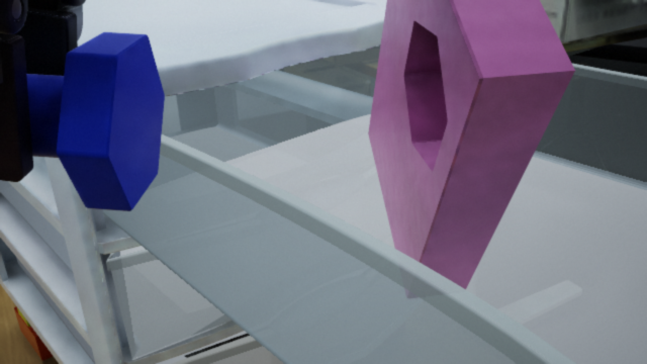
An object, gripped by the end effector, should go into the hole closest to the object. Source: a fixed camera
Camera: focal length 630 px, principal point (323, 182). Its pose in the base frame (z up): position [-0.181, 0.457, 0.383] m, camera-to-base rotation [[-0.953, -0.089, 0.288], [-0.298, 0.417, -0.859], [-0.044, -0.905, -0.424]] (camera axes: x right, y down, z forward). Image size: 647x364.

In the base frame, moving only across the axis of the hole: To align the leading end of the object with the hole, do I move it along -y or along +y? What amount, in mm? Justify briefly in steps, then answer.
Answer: Move toward the bottom of the picture ≈ -0.7 mm, along [-0.13, 0.28, -0.95]
Move to the far side ≈ 24.5 mm, along [0.41, -0.86, -0.31]
y: -0.7 × 0.28 + 24.5 × -0.86 = -21.3 mm
=> 21.3 mm -y
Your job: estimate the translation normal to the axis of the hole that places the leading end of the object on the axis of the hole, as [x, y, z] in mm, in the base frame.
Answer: [10.0, -21.2, -7.0]
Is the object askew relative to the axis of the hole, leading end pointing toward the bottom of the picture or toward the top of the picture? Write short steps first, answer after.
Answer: Leading end at (140, 122)
30 mm back along its center line: (33, 115)
If it were straight, that would be at (27, 131)
The difference has a component of 15.8 px toward the top of the picture
At about 3.67 px/mm, that's 15.8 / 3.67 = 4.3 mm
Its tail end leans asin(4.3 / 30) = 8° that way, so its leading end points toward the bottom of the picture
=> down
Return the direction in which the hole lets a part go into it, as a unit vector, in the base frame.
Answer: [-0.90, -0.43, 0.00]
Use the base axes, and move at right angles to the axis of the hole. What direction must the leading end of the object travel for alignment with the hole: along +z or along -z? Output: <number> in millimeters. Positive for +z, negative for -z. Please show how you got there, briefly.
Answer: Move toward the bottom of the picture ≈ -0.7 mm, along [-0.13, 0.28, -0.95]
Move to the far side ≈ 24.5 mm, along [0.41, -0.86, -0.31]
z: -0.7 × -0.95 + 24.5 × -0.31 = -6.9 mm
=> -6.9
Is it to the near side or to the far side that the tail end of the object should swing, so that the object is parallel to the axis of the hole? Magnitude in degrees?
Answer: 9 deg to the near side
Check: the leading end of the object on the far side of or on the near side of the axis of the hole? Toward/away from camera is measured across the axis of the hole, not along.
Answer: near side
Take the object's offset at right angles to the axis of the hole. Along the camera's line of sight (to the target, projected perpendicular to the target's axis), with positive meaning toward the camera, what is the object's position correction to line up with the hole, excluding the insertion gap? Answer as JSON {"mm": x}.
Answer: {"mm": -24.5}
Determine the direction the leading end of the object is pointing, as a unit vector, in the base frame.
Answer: [-0.96, -0.25, -0.09]
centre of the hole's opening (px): (423, 95)
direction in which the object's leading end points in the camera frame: [1.00, 0.06, -0.02]
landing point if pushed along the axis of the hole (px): (446, 95)
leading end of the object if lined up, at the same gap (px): (153, 118)
